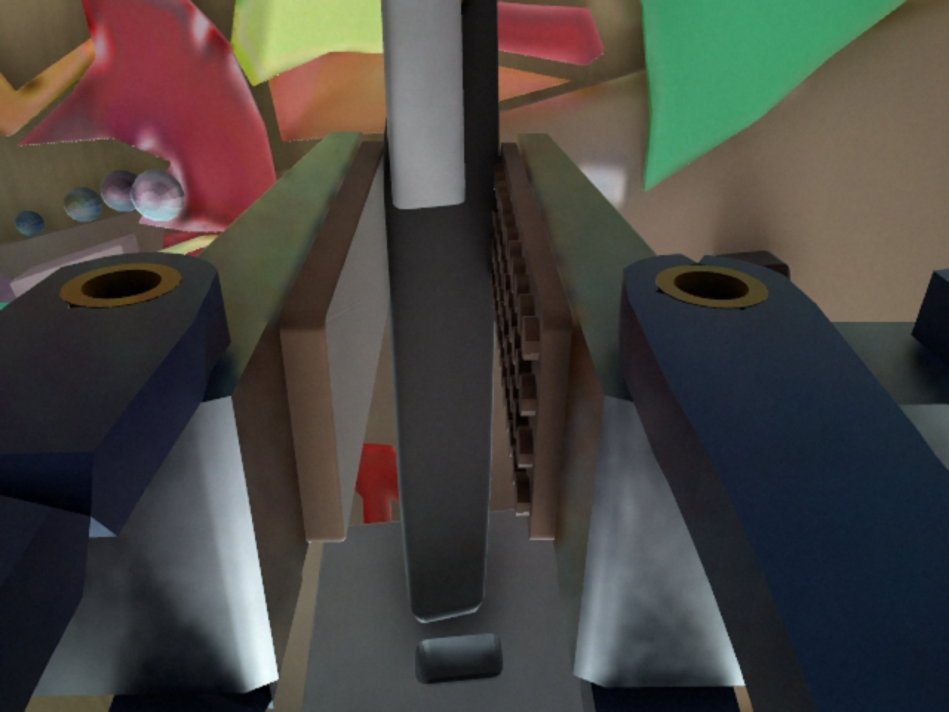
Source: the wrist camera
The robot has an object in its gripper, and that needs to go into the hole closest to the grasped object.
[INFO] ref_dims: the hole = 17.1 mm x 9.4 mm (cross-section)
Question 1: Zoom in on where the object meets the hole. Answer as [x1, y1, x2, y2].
[300, 392, 620, 712]
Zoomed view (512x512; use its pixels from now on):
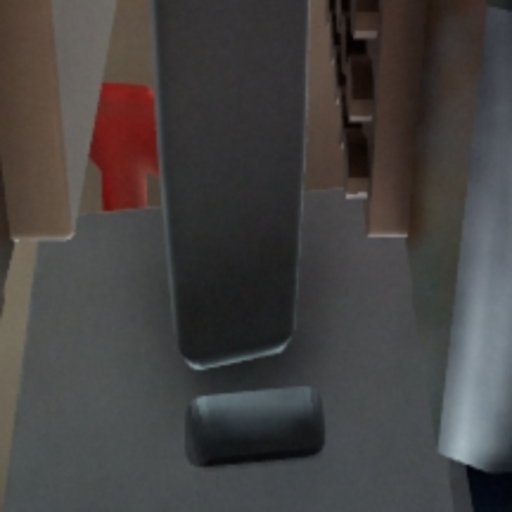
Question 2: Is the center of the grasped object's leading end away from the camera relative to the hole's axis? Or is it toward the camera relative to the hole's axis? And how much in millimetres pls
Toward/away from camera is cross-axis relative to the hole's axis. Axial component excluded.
Away, 10.5 mm
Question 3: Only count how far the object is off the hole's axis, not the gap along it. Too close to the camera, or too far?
Too far.
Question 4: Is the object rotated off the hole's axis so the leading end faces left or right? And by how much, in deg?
Left, 5°
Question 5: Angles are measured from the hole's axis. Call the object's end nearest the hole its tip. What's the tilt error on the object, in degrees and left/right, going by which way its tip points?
5° left
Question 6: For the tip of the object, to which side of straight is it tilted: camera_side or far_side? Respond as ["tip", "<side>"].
["tip", "far_side"]
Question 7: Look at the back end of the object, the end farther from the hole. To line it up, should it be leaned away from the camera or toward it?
Away
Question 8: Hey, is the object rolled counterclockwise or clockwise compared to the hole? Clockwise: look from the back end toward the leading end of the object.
Counterclockwise
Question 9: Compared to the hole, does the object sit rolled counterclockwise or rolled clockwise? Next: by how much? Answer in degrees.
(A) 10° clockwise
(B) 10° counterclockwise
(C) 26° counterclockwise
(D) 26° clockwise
B
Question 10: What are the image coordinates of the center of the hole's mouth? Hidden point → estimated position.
(254, 425)
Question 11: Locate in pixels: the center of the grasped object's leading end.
(234, 341)
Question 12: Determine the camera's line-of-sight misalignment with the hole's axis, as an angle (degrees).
31°
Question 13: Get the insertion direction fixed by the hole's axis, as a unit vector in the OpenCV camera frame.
[0.08, 0.79, 0.61]
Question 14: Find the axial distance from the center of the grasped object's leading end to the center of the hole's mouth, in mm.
2.7 mm
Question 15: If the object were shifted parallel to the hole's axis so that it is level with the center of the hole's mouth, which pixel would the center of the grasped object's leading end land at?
(236, 353)
